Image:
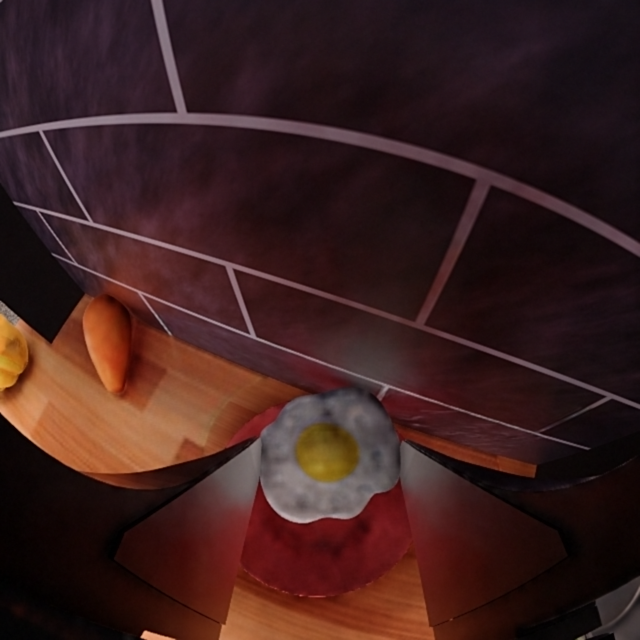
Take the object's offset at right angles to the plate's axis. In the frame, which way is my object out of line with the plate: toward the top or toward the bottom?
top
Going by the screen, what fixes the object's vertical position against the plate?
Bring it lower
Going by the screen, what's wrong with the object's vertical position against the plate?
It's high
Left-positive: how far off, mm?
-3 mm
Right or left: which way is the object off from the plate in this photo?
It's off to the right.
